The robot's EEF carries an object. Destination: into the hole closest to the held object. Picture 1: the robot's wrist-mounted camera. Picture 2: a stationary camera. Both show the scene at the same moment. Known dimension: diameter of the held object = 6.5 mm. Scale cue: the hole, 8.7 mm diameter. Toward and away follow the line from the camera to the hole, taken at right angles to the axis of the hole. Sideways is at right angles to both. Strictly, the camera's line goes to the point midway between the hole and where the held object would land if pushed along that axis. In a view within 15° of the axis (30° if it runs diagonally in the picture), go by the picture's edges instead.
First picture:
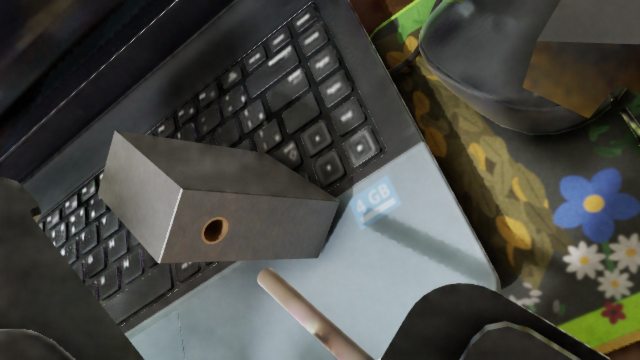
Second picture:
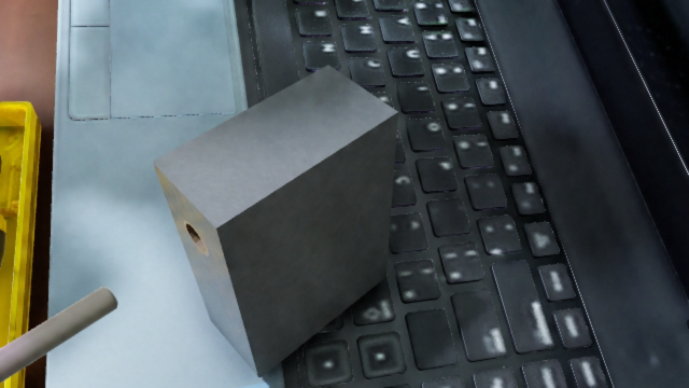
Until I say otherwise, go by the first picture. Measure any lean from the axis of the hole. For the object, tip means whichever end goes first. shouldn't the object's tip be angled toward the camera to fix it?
yes
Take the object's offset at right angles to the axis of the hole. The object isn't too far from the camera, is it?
Yes, it is.
